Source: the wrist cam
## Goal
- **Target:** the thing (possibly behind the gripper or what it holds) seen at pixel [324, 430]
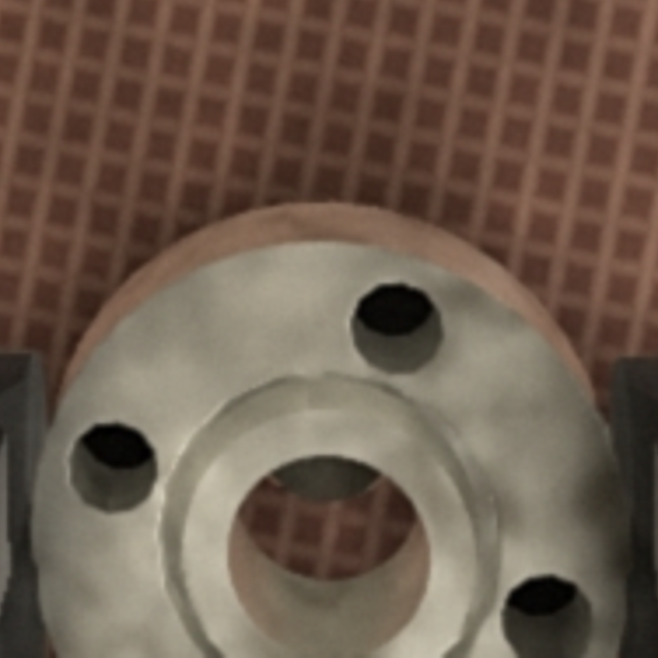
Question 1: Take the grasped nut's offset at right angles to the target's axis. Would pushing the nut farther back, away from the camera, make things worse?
Yes
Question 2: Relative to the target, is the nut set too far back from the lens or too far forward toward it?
Too far back from the lens, 2 mm.
